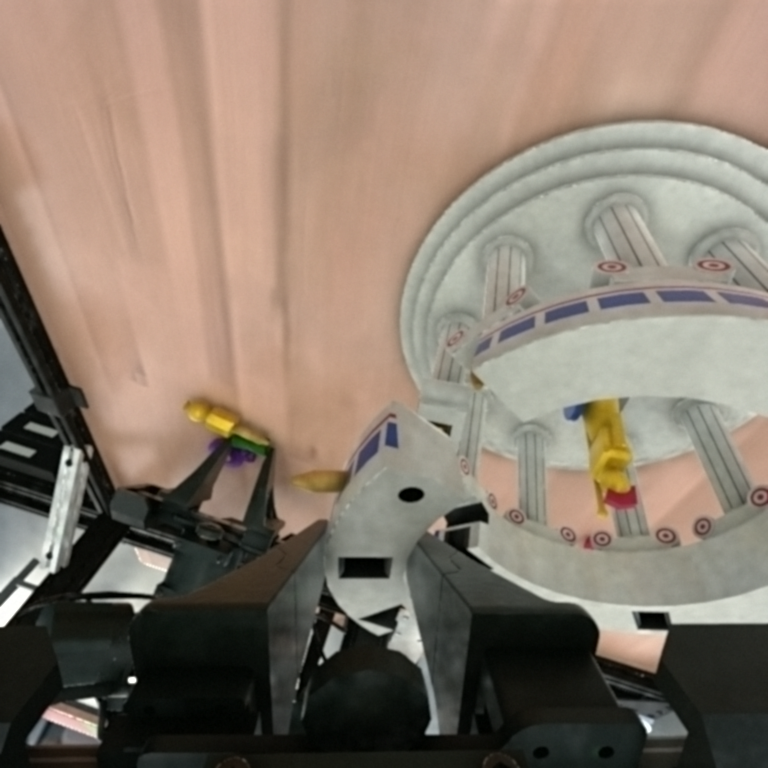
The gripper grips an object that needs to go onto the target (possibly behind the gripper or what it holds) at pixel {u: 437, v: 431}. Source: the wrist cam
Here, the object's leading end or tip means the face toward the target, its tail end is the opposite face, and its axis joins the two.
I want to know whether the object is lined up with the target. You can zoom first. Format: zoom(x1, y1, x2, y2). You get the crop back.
zoom(290, 360, 540, 610)
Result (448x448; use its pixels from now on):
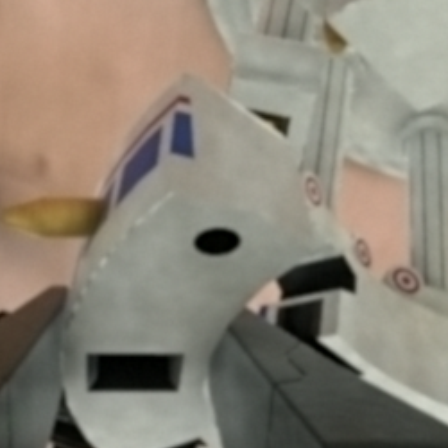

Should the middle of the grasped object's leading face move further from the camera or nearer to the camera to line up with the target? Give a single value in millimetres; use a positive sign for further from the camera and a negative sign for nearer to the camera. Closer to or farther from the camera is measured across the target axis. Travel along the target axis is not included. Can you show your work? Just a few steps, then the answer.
Leading end at (172, 256), target at (265, 128)
Gap along the axis ≈ 43.7 mm
Pushed straight on, it lands at (210, 121)
Its miss has a component of 6.0 px further from the camera
Scale that way ≈ 2.68 px/mm
Offset = 6.0 / 2.68 = 2.2 mm
So: -2.2

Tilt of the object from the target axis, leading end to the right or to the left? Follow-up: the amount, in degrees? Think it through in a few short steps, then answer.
Leading end at (172, 256)
20 mm back along its center line: (175, 340)
If it were straight, that would be at (149, 336)
The difference has a component of 26.0 px to the right
At about 4.94 px/mm, that's 26.0 / 4.94 = 5.3 mm
Its tail end leans asin(5.3 / 20) = 15° that way, so its leading end points to the left
So: left, 15°

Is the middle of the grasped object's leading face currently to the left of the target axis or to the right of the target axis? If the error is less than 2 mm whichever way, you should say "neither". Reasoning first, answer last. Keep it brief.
Leading end at (172, 256), target at (265, 128)
Gap along the axis ≈ 43.7 mm
Pushed straight on, it lands at (210, 121)
Its miss has a component of 54.7 px to the left
Scale that way ≈ 3.82 px/mm
Offset = 54.7 / 3.82 = 14.3 mm
So: left

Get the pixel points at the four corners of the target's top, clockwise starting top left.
(228, 74), (319, 92), (299, 178), (217, 161)

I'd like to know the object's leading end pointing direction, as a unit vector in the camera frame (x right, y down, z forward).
[-0.03, -0.64, 0.77]
